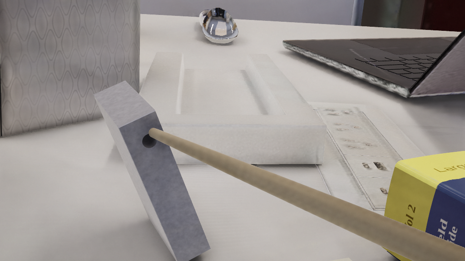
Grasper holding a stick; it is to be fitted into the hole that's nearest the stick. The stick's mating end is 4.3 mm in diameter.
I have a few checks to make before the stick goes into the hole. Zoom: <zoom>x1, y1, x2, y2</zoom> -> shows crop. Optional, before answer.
<zoom>110, 80, 210, 180</zoom>
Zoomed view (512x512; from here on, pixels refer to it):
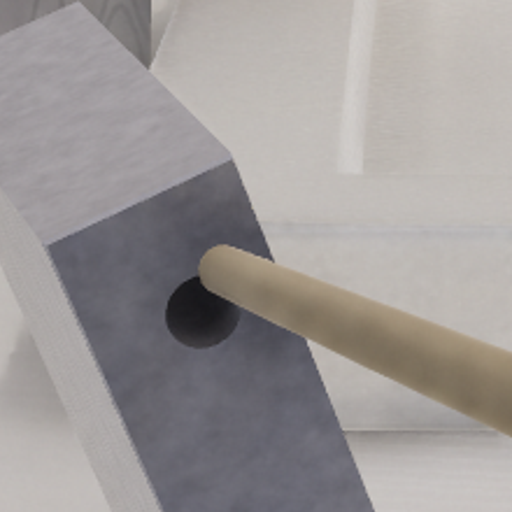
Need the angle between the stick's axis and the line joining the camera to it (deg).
21.0 degrees
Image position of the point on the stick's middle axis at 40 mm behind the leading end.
(431, 359)
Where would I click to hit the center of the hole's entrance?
(203, 311)
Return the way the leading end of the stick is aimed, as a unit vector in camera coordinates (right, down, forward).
[-0.45, -0.14, 0.88]
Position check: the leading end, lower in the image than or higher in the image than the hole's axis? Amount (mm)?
higher, 4 mm
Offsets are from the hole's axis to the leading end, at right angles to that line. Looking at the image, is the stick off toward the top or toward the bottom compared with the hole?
It's off toward the top of the image.
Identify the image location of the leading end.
(221, 269)
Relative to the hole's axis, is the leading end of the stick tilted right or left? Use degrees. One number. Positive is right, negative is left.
-3.2
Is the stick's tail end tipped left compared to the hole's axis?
no
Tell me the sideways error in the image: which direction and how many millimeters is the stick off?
Right, 1 mm
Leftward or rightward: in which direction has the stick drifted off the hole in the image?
Rightward
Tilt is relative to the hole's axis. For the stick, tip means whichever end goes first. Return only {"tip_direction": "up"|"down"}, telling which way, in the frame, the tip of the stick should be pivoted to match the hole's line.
{"tip_direction": "up"}
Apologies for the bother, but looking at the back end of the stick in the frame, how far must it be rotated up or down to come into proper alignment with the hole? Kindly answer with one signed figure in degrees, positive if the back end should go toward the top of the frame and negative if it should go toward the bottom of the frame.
-10.5°
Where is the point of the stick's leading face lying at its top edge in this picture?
(218, 244)
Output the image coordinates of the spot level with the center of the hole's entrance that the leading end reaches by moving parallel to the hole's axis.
(209, 256)
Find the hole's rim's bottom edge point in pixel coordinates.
(205, 348)
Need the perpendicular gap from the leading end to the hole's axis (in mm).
4 mm
